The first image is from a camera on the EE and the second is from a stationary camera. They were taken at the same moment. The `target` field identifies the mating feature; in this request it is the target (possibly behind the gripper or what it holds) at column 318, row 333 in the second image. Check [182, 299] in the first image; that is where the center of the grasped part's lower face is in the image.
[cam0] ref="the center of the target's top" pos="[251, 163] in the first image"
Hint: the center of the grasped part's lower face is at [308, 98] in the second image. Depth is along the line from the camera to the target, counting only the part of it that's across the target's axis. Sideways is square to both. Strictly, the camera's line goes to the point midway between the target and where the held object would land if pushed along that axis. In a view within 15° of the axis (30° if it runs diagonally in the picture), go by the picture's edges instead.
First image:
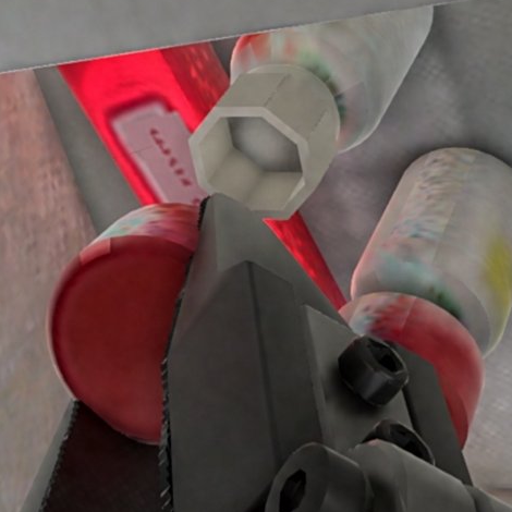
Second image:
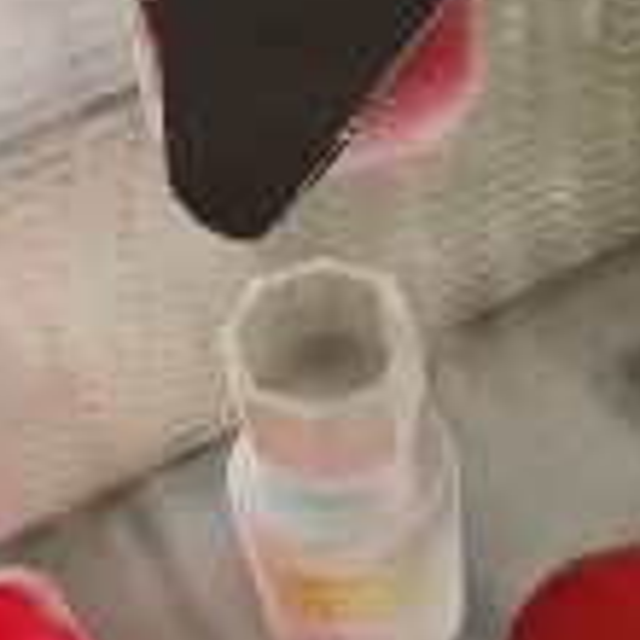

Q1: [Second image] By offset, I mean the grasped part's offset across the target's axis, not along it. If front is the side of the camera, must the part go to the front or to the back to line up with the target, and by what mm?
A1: To the back, 0.8 mm.
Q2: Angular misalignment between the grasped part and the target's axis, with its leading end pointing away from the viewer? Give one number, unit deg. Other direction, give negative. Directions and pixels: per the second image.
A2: -16
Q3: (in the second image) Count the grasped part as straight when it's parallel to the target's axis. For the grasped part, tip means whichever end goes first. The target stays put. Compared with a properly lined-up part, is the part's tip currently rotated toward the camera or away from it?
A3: The tip is rotated 16° toward the camera.
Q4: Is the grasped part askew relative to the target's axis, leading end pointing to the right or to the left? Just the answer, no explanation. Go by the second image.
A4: left
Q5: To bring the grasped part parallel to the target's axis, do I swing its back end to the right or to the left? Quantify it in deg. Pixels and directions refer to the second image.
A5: 4° left
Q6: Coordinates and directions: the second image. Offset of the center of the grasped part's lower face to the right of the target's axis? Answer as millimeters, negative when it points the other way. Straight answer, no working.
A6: 2.0
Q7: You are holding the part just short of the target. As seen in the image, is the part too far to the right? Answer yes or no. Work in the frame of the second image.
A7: Yes
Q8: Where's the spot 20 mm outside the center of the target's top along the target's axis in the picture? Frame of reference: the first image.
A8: [193, 248]
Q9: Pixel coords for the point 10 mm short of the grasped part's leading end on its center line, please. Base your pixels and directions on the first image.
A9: [153, 334]
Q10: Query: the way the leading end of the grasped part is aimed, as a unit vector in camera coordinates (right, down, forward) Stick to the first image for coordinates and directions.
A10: [0.32, -0.15, 0.93]
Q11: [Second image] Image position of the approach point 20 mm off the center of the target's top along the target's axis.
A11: [291, 177]
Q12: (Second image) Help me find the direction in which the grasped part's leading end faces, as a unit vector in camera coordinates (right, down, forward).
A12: [0.11, 0.84, 0.54]
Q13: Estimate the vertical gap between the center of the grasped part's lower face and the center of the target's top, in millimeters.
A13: 28.4
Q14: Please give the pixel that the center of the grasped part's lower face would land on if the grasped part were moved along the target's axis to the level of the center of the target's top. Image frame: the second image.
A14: [342, 337]
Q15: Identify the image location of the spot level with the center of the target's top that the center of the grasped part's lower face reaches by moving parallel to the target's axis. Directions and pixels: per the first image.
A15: [266, 172]
